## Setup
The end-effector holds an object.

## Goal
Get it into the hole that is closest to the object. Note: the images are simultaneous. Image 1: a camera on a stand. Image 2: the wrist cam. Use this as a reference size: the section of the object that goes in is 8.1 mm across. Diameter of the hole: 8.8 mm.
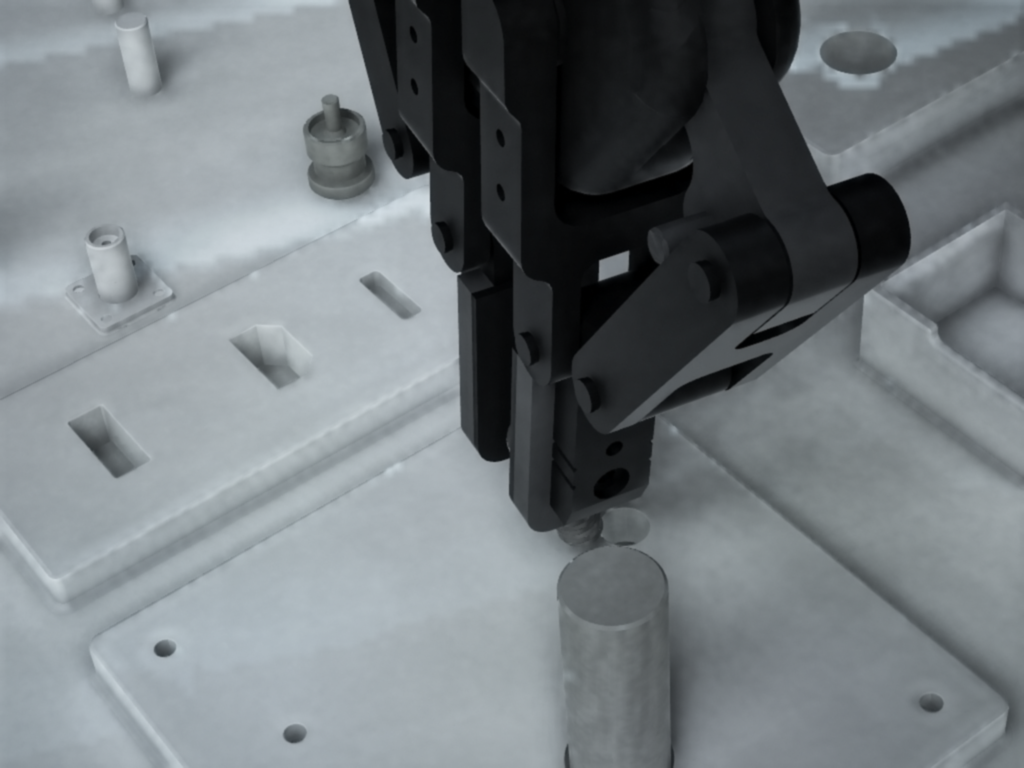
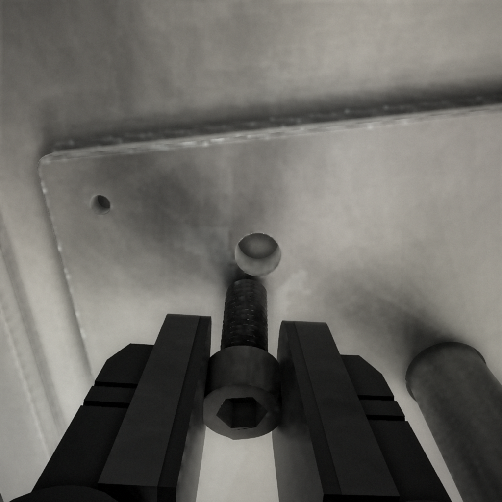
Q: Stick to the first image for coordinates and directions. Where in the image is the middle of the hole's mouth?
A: (624, 526)

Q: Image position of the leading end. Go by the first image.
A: (580, 528)

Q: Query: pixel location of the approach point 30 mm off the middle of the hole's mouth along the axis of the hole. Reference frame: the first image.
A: (619, 404)

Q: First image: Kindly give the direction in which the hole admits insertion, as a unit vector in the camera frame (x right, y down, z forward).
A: [0.06, 0.72, 0.69]

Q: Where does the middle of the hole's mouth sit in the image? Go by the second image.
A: (257, 254)

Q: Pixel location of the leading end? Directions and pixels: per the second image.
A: (246, 294)

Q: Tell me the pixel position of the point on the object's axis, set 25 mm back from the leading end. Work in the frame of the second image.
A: (242, 395)

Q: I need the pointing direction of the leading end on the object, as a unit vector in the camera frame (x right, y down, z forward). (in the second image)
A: [0.02, -0.55, 0.84]

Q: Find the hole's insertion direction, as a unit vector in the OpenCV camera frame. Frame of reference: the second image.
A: [0.02, -0.35, 0.94]

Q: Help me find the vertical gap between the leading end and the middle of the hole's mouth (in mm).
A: 2 mm

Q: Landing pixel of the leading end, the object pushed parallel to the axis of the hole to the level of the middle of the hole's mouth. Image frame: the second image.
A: (246, 290)

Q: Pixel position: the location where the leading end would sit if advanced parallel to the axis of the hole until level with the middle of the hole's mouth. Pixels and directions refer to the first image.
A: (581, 536)

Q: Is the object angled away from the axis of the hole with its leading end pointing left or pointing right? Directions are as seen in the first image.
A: Right

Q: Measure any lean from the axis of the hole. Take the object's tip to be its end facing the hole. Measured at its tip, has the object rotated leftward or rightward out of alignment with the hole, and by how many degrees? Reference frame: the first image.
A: Rightward, 10°

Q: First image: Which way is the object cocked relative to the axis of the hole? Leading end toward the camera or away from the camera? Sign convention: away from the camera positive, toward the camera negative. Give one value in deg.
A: 7

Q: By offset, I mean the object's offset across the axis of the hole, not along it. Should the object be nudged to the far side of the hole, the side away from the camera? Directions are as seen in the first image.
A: Yes

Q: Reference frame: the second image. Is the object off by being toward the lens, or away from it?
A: Away from the lens, 8 mm.

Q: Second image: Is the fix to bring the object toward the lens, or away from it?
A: Toward the lens, 8 mm.
